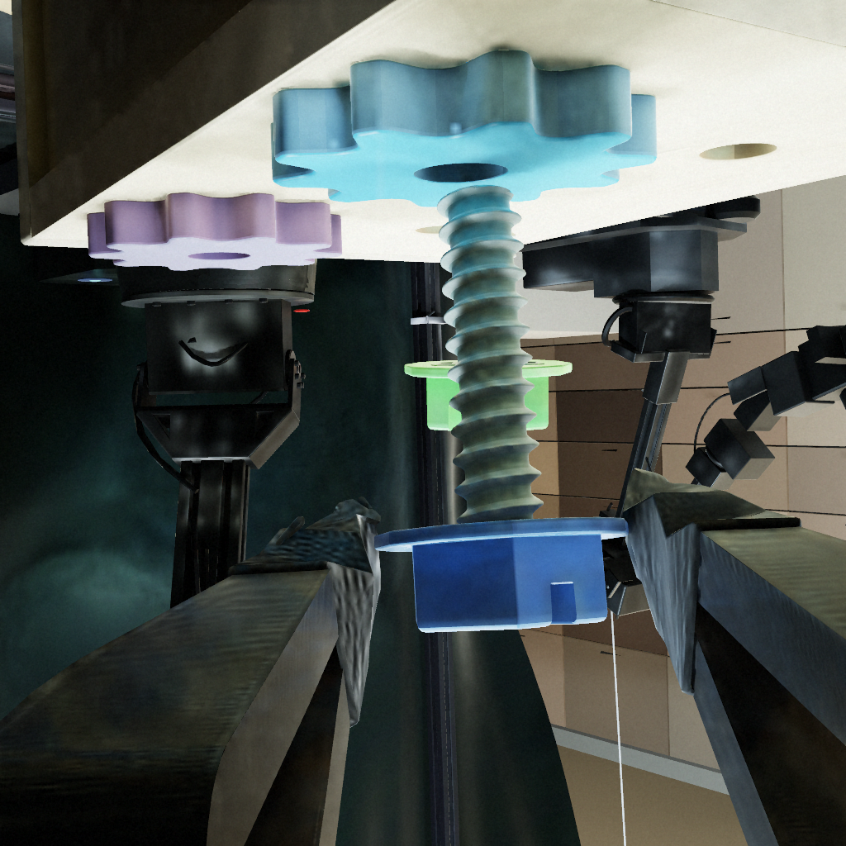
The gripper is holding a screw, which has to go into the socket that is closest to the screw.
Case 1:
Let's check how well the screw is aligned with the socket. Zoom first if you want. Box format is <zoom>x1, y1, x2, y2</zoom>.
<zoom>240, 50, 650, 460</zoom>
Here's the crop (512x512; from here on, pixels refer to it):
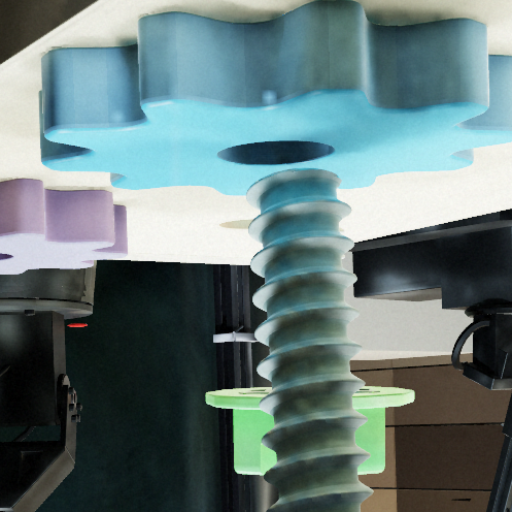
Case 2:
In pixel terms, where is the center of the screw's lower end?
[292, 182]
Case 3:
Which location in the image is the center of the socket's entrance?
[275, 153]
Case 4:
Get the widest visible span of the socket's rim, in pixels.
117 px
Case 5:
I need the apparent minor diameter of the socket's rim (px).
24 px
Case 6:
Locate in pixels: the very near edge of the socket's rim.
[274, 141]
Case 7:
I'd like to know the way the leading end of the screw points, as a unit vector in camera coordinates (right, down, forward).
[-0.06, -0.99, 0.16]
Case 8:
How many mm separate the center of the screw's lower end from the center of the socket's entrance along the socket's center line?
3.3 mm
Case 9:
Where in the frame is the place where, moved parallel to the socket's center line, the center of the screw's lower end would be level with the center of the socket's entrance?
[291, 152]
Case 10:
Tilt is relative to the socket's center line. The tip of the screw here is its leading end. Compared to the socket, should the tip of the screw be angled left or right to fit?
Right.
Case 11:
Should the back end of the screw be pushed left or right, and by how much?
Left, 2°
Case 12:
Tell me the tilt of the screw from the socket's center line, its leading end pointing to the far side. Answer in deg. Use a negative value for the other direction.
11
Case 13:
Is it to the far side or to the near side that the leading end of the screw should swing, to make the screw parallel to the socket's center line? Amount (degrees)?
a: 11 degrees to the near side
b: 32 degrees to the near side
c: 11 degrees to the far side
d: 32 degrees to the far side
a
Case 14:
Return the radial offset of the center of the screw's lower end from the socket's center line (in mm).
1.9 mm
